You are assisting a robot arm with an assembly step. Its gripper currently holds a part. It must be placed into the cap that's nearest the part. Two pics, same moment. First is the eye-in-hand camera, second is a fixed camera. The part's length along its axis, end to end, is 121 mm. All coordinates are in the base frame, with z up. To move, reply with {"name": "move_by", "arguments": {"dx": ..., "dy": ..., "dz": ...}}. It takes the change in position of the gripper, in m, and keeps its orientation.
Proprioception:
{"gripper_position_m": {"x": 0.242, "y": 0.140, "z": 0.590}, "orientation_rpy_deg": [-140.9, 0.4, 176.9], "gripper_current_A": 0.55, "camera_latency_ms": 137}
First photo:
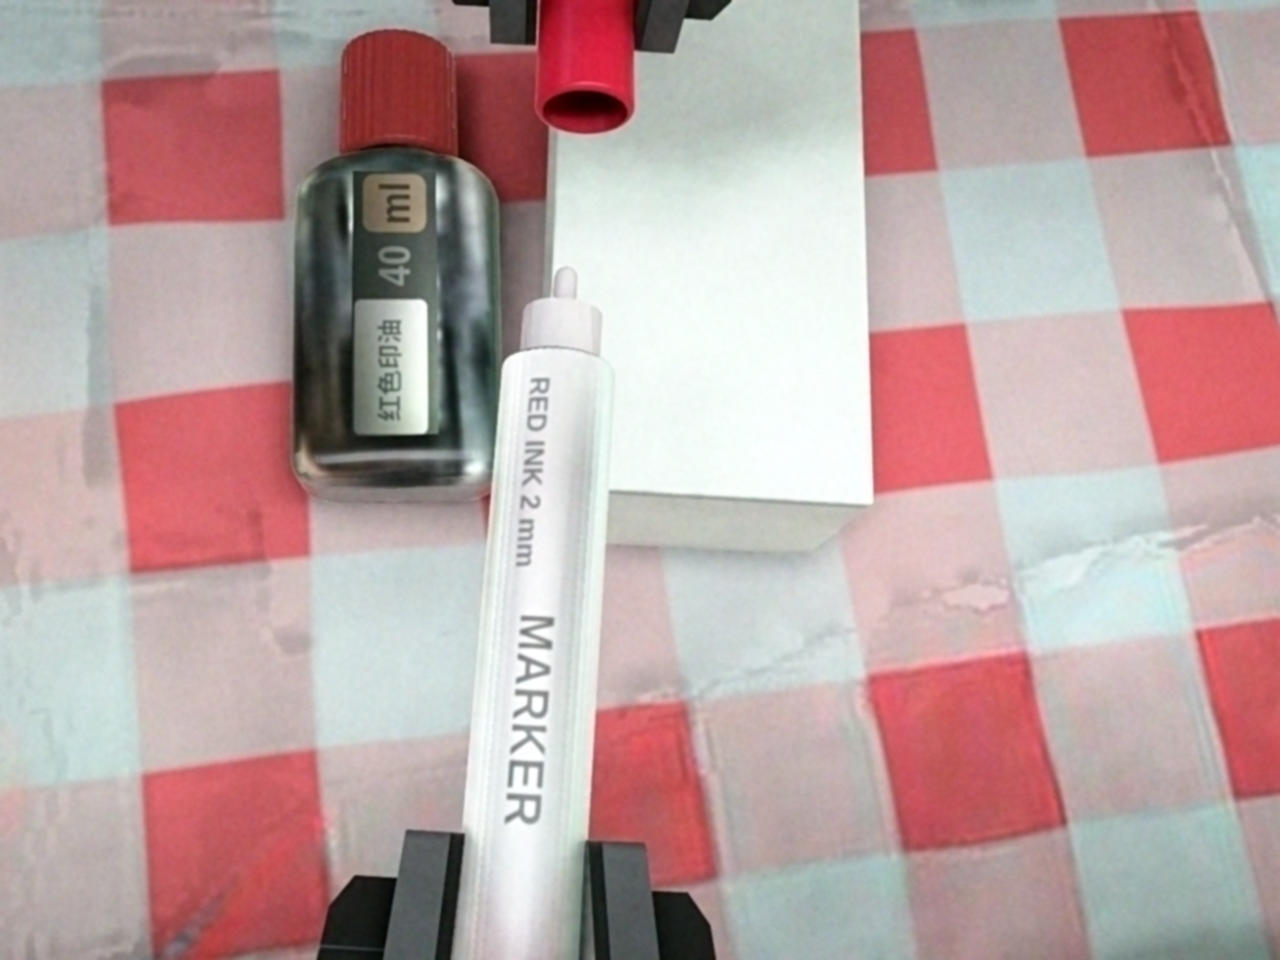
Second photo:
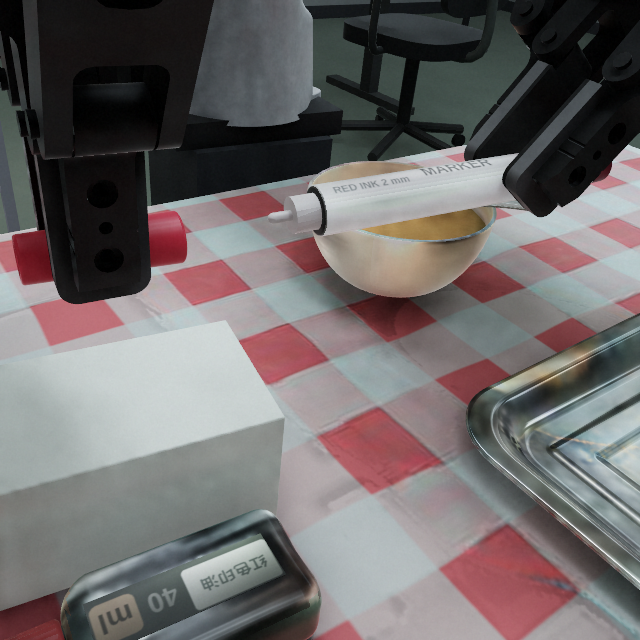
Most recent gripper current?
0.55 A
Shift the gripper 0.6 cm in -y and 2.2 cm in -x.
{"name": "move_by", "arguments": {"dx": -0.022, "dy": -0.006, "dz": 0.000}}
